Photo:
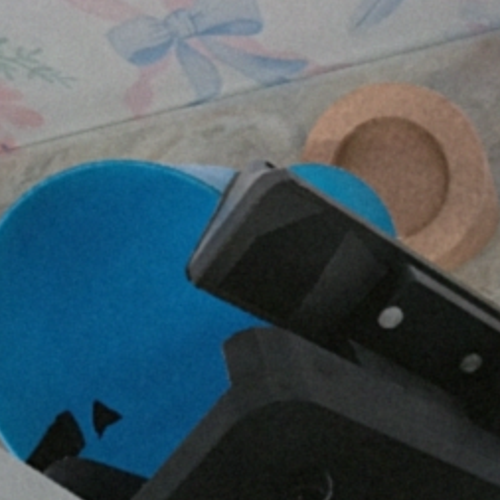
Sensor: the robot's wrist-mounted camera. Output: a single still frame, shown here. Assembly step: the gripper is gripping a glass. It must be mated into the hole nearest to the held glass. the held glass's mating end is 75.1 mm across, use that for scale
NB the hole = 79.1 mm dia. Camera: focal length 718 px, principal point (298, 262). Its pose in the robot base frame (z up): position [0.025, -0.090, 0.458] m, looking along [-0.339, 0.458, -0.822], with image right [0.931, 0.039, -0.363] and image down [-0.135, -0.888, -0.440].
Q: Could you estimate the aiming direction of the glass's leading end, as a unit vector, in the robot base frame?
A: [-0.06, 0.58, -0.82]
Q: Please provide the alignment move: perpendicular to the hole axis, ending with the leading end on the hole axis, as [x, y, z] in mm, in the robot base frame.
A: [-1.6, 14.5, 10.9]
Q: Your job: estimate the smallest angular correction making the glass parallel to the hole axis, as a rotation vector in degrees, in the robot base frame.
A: [2, -4, -3]
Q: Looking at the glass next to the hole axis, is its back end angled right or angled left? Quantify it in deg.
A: right, 5 degrees
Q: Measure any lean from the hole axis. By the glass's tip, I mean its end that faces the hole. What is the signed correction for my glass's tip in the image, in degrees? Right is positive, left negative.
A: 5°
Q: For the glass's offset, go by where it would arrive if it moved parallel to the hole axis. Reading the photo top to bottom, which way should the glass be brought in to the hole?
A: Toward the top
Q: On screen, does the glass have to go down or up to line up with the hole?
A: Up
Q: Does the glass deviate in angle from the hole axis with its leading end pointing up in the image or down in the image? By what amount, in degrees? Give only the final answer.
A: down, 3 degrees
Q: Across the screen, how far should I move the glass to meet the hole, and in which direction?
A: 5.2 mm to the left
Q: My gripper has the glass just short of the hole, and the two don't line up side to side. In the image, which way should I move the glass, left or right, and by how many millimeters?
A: Left, 5.2 mm
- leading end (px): (312, 250)
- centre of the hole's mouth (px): (387, 179)
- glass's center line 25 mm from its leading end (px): (297, 258)
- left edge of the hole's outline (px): (328, 177)
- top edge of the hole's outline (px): (389, 116)
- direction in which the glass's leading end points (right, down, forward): [0.27, -0.14, 0.95]
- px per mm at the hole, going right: 1.5
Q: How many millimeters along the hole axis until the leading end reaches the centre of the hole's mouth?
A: Unclear when looking along the axis: about 141 to 189 mm. A look from the side would help.
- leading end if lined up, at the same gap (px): (301, 210)
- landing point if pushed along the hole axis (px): (394, 206)
